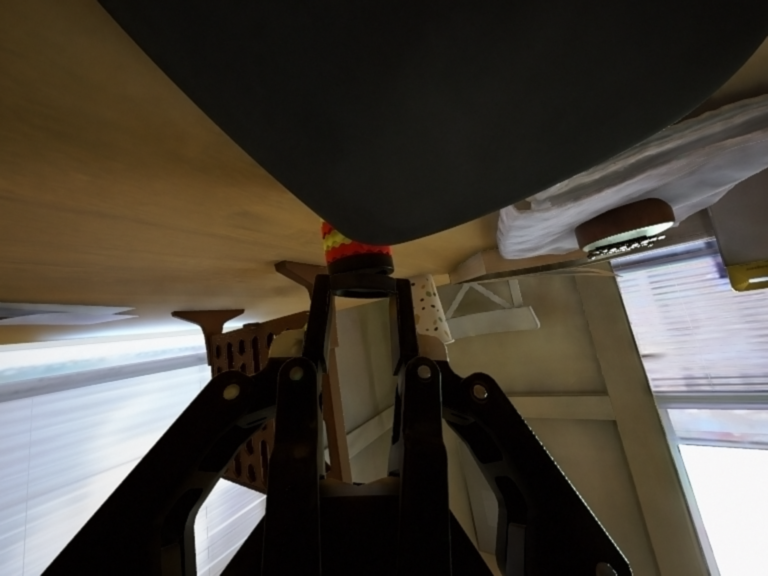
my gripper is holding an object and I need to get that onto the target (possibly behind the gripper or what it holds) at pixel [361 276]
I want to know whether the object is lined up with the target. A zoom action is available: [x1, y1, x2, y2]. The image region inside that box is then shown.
[280, 210, 410, 340]
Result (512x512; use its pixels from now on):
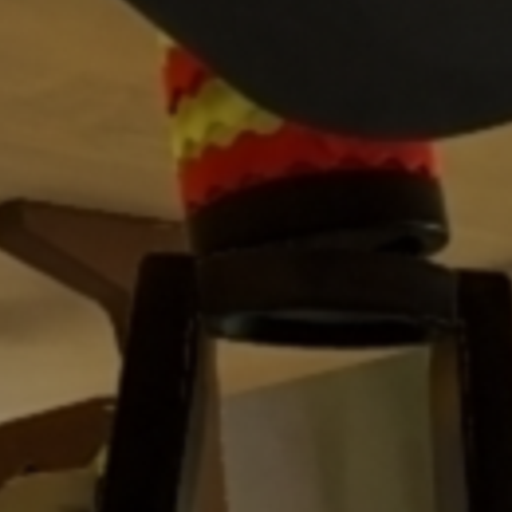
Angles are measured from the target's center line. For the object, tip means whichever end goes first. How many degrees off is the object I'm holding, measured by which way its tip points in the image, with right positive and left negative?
11°
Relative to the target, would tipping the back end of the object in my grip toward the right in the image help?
Yes
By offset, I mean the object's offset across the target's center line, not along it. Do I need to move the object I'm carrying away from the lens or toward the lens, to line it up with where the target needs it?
I need to move it away from the lens.
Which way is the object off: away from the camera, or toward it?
toward
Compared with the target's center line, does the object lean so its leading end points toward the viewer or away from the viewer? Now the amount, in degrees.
0°
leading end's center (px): (326, 276)
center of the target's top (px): (322, 262)
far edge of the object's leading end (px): (330, 301)
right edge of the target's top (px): (452, 242)
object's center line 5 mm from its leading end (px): (325, 319)
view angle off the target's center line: 78°
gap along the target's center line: 3.4 mm
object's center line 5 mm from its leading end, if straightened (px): (333, 319)
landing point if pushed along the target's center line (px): (322, 248)
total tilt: 11°
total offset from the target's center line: 7.4 mm
